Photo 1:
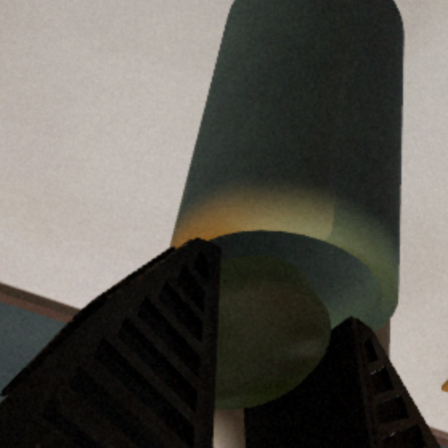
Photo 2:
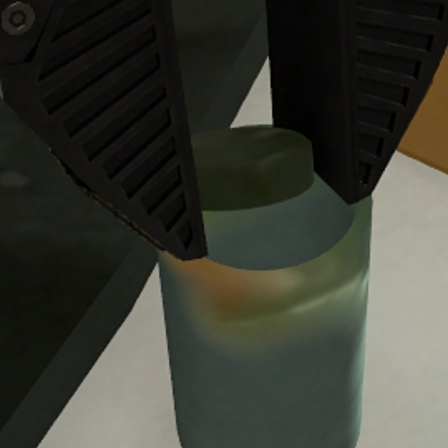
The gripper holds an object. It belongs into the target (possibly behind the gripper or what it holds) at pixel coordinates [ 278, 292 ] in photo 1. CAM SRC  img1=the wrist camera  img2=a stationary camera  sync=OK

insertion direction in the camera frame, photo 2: [0.03, 0.72, 0.69]
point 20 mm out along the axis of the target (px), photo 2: x=259, y=112
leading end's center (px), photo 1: x=237, y=320
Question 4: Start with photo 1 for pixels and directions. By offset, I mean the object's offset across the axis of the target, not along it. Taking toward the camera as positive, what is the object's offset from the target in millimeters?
1.5 mm
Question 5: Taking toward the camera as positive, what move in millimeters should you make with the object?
-1.5 mm
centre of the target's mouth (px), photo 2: x=262, y=198
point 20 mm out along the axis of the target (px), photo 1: x=263, y=407
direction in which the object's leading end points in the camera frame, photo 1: [-0.24, -0.56, 0.79]
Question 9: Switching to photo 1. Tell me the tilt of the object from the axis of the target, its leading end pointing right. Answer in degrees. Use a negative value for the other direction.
-22
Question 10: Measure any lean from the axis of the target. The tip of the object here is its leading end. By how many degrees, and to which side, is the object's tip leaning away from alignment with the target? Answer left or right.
22 degrees, left
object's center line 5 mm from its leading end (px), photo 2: x=234, y=158
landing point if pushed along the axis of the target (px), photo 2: x=238, y=216
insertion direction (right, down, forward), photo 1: [0.17, -0.78, 0.61]
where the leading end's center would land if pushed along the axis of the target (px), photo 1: x=244, y=282
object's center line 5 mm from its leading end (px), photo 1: x=246, y=342
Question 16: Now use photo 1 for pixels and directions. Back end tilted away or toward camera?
toward
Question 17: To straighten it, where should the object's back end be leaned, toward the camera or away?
It should be leaned away from the camera.
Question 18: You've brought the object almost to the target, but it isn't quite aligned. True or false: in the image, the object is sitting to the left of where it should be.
True
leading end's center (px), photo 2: x=236, y=187
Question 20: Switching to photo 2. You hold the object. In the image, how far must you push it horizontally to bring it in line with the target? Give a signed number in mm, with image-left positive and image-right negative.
-4.2 mm
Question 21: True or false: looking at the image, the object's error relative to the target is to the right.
False
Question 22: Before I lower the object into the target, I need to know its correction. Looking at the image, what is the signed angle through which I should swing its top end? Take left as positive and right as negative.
-3°
